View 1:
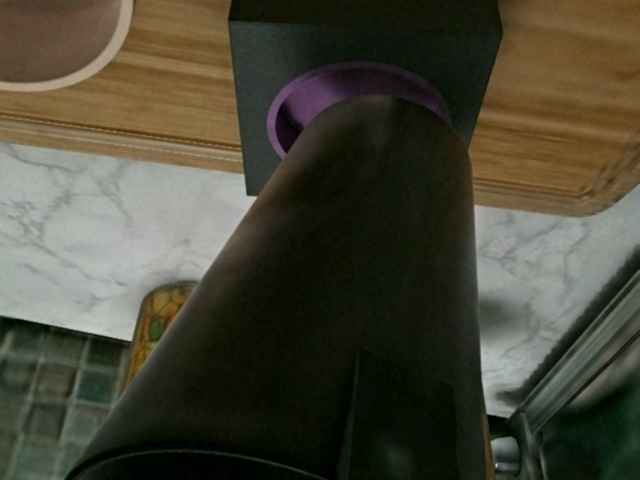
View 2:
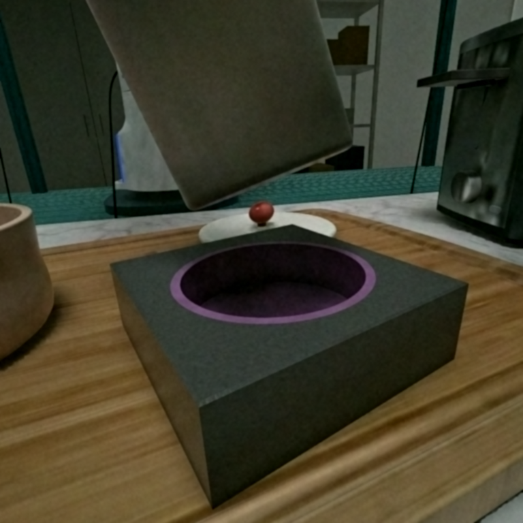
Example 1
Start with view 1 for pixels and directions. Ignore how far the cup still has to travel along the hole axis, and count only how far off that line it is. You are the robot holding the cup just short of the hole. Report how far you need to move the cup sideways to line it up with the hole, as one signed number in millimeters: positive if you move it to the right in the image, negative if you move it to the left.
-9.7 mm
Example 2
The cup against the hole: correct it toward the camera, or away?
away
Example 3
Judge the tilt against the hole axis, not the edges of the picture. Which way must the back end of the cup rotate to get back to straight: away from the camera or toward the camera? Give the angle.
Away from the camera, 19°
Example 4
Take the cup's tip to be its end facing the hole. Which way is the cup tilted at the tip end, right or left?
Right
